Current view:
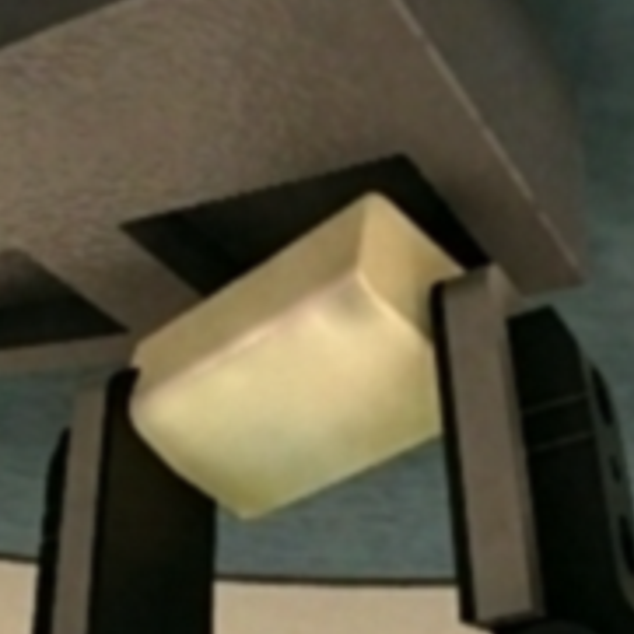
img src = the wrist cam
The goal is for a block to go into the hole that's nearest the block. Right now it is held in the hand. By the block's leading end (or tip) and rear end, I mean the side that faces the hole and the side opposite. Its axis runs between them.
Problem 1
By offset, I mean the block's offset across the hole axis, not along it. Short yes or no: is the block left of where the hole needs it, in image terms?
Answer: No
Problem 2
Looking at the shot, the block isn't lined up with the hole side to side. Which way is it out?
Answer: Right
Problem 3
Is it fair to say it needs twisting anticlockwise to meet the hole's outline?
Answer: No
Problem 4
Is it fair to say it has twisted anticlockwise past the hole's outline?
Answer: Yes
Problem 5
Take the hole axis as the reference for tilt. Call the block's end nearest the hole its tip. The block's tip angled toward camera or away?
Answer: away
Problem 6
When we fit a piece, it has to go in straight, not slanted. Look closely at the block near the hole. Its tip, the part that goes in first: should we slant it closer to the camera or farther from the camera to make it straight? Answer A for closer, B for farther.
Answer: A
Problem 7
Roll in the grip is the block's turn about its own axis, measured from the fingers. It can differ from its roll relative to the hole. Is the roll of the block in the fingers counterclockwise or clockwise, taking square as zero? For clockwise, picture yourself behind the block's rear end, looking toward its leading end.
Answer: counterclockwise
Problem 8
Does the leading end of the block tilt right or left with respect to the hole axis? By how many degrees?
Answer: 2° right
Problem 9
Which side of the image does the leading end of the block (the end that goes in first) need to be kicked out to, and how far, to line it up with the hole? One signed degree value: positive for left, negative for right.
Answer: 2°
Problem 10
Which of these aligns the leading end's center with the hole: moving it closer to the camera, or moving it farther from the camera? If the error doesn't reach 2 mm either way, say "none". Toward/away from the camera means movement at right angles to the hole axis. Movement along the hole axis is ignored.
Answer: none
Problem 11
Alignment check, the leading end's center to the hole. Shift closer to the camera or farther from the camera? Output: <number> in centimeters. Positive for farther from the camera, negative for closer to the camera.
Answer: 0.07
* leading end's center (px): [316, 324]
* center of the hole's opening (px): [304, 248]
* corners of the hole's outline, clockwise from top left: [114, 224], [405, 152], [497, 268], [228, 317]
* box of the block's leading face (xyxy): [142, 183, 506, 432]
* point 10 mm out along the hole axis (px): [294, 314]
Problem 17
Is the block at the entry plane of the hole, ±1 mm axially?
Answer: no
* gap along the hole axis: 1.13 cm
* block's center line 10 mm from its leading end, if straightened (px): [306, 396]
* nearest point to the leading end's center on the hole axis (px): [293, 323]
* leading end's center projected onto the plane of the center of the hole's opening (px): [325, 248]
